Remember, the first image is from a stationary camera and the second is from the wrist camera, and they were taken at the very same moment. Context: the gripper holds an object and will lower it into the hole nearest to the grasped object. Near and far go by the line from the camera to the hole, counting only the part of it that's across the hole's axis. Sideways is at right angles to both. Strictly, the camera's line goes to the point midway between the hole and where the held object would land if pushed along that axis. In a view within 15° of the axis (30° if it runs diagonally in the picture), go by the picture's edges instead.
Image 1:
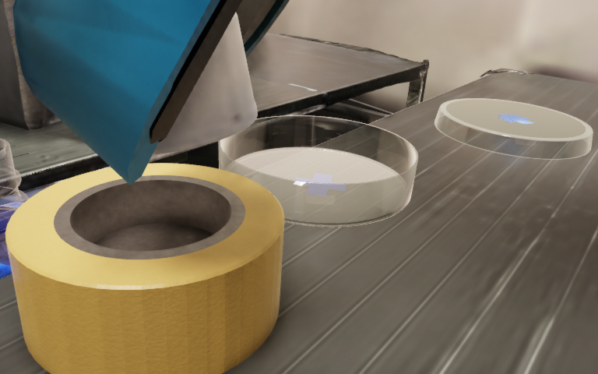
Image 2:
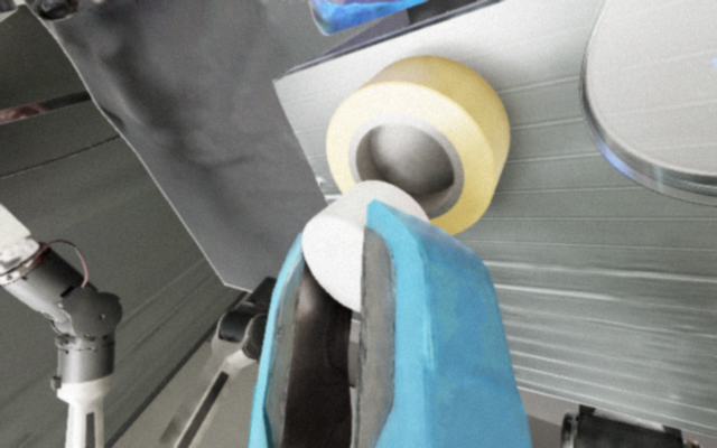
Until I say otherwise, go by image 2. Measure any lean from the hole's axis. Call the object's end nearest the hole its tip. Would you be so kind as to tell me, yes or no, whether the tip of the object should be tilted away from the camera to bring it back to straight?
No
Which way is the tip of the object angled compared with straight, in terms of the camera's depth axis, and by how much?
Away from the camera, 2°
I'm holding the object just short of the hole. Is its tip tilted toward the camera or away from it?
Away from the camera.
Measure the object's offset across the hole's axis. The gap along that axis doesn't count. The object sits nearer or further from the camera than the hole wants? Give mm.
Further, 6.0 mm.
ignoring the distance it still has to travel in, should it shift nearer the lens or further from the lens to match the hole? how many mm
nearer the lens, 6.0 mm
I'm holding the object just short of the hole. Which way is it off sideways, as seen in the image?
Right.
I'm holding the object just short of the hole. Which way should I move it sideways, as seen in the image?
Left.
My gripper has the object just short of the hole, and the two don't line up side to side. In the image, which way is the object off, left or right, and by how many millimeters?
Right, 7.3 mm
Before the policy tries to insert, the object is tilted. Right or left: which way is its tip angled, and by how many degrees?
Right, 11 degrees
